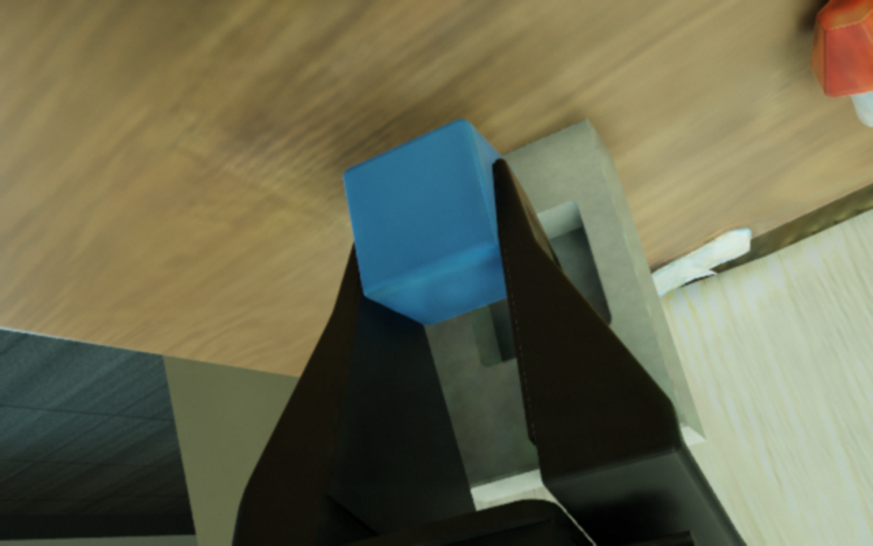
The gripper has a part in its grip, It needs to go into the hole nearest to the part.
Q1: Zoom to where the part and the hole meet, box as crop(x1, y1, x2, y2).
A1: crop(340, 90, 710, 460)
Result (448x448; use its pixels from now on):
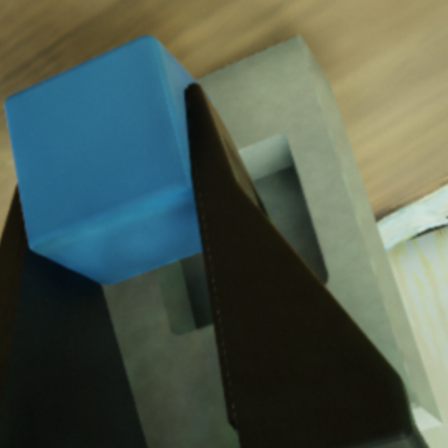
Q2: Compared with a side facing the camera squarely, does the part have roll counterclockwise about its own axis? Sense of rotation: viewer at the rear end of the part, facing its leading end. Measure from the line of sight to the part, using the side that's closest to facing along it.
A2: no
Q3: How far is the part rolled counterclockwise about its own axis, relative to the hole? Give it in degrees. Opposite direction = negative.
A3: 0
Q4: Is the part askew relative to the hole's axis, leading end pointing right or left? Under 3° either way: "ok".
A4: ok
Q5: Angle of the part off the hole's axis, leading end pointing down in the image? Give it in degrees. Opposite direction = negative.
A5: -1
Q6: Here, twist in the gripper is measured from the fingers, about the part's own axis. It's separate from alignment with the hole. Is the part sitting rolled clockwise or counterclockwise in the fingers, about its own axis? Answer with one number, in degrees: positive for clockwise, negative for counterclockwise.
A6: -1
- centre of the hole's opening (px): (228, 234)
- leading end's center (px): (158, 190)
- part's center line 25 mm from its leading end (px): (99, 145)
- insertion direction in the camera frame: [0.45, 0.30, 0.84]
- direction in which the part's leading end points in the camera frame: [0.44, 0.28, 0.85]
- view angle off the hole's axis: 27°
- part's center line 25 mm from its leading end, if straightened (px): (98, 142)
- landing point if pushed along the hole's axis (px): (213, 234)
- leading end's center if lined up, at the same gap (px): (175, 189)
